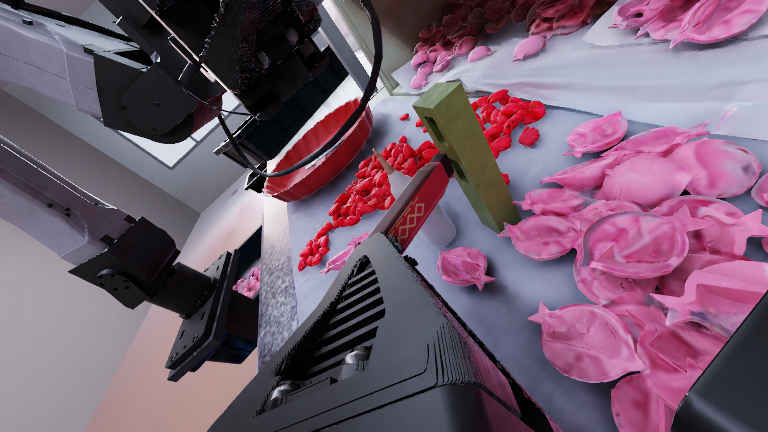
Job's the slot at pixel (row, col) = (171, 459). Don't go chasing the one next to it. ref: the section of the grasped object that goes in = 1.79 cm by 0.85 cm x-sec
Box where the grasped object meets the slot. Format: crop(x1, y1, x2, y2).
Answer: crop(350, 110, 500, 260)
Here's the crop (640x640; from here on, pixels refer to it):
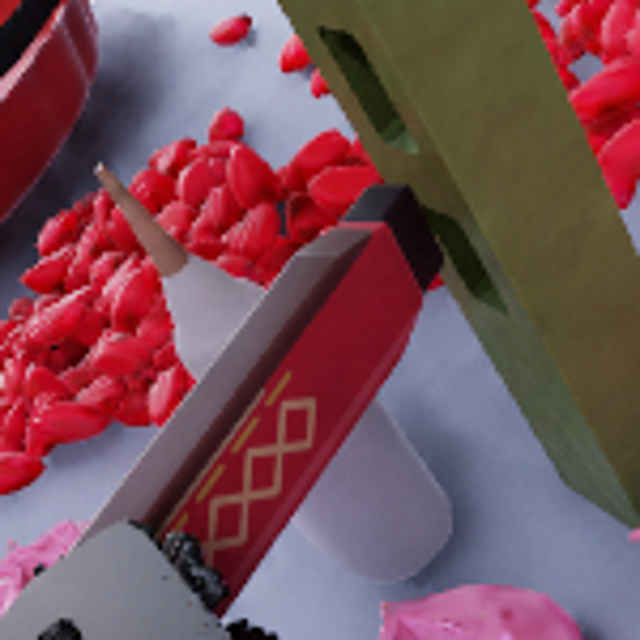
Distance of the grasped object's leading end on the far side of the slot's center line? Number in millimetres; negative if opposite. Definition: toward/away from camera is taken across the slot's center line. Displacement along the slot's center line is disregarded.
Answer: -10
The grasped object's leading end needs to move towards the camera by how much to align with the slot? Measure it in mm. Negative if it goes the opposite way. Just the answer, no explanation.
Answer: -10
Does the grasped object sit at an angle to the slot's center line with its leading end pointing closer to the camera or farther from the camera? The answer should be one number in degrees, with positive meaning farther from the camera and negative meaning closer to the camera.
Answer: 20
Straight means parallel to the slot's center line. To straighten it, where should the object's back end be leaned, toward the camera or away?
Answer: It should be leaned away from the camera.
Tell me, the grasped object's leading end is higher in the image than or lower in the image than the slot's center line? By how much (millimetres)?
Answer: 9 mm higher
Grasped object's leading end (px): [408, 222]
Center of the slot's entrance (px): [465, 260]
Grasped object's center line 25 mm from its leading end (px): [306, 362]
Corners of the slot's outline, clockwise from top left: [417, 203], [458, 220], [512, 317], [472, 296]
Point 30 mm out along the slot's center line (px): [302, 407]
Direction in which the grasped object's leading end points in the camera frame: [0.57, -0.75, 0.32]
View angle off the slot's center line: 73 deg
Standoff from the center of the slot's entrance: 5 mm
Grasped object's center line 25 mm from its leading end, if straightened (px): [264, 352]
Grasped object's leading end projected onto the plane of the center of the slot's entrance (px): [437, 196]
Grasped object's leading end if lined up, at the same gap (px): [438, 284]
